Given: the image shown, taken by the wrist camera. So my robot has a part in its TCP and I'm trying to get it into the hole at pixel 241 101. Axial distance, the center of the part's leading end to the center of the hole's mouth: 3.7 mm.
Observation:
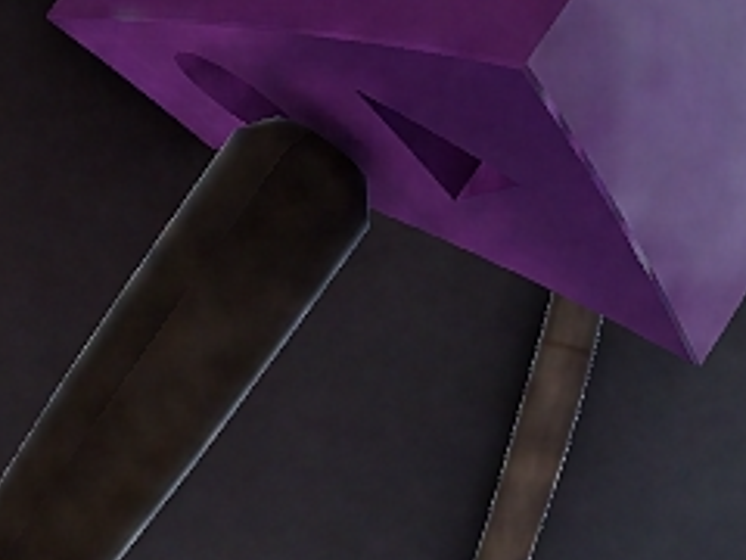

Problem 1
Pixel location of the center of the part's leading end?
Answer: (320, 151)
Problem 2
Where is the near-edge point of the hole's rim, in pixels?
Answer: (248, 83)
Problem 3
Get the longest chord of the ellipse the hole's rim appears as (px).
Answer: 163
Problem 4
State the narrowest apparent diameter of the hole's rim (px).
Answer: 34
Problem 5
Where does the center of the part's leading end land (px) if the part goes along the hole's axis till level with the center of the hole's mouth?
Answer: (332, 135)
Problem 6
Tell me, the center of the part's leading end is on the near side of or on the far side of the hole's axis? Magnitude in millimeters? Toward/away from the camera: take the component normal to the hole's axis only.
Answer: Can't tell exactly from this view: somewhere between 24.0 mm to the near side and 11.0 mm to the near side. A closer look or another angle would help.
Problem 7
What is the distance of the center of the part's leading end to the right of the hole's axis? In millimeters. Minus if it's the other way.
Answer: +17.3
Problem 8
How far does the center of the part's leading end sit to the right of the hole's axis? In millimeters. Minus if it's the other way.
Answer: +17.3
